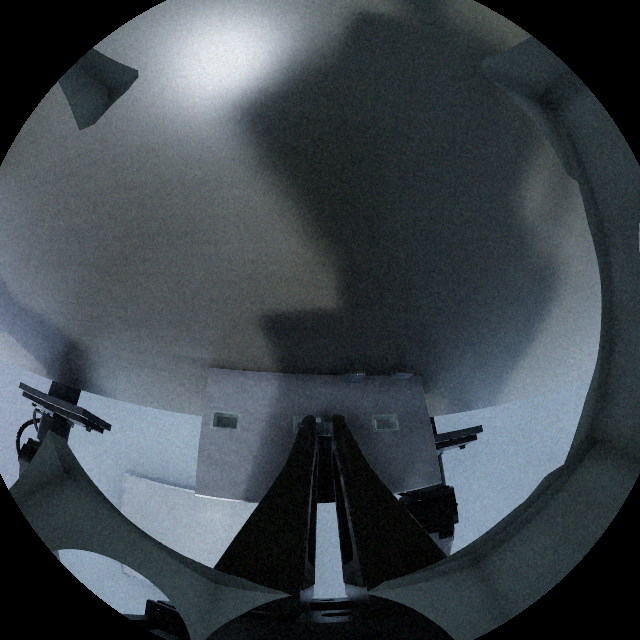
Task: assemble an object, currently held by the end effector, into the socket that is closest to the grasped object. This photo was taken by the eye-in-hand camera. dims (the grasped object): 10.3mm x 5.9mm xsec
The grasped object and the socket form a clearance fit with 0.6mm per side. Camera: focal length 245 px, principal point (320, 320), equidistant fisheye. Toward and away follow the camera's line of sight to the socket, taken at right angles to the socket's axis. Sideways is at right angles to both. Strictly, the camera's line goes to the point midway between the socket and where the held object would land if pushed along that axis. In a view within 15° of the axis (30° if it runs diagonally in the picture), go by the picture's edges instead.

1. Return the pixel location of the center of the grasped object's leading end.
(323, 429)
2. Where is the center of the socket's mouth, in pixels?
(308, 425)
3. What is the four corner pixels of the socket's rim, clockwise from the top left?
(296, 417), (320, 418), (321, 432), (296, 432)
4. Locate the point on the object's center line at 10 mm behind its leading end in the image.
(323, 429)
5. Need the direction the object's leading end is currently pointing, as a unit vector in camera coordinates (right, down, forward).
[0.00, 0.44, 0.90]
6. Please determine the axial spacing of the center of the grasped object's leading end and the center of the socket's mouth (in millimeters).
3.5 mm
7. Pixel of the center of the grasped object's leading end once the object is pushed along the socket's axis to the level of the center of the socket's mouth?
(322, 431)
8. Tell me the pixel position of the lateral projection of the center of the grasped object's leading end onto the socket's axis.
(309, 423)
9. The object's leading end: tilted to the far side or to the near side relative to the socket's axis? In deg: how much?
Far side, 16°
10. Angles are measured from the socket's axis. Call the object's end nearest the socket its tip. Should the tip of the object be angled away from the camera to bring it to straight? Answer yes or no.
no
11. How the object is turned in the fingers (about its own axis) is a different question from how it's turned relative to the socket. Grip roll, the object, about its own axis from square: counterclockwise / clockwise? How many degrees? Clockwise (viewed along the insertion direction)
Clockwise, 2°
